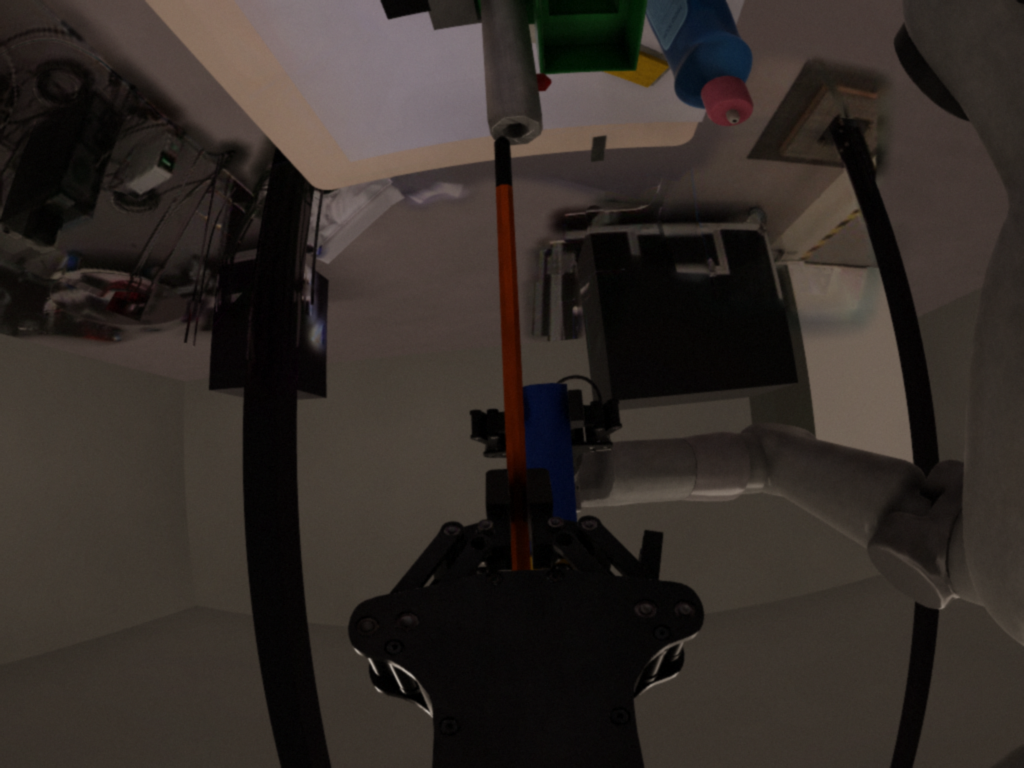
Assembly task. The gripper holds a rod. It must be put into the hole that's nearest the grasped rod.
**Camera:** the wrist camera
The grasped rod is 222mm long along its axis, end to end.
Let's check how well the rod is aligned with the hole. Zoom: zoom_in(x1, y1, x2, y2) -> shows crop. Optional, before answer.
zoom_in(450, 100, 550, 200)
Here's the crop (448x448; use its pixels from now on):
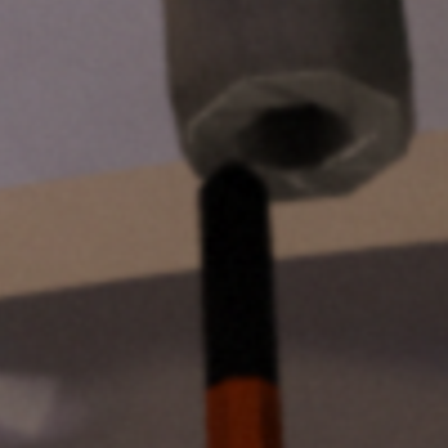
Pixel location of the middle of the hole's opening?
(297, 140)
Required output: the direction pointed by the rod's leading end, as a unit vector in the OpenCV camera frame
[-0.04, -0.98, 0.17]
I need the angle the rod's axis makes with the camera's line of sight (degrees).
51 degrees
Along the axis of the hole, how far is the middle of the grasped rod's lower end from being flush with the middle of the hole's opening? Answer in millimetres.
1.0 mm
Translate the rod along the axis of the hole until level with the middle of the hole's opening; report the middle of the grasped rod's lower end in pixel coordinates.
(231, 166)
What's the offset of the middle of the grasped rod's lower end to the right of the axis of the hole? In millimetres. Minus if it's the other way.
-6.7
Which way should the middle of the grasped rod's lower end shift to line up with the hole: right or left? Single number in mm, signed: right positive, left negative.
6.7
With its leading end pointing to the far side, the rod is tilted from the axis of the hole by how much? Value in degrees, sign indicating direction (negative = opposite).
1
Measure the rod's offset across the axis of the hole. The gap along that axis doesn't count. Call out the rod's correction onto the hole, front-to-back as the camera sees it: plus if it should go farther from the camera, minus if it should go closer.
-3.5 mm
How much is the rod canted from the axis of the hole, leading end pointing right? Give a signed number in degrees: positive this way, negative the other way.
1
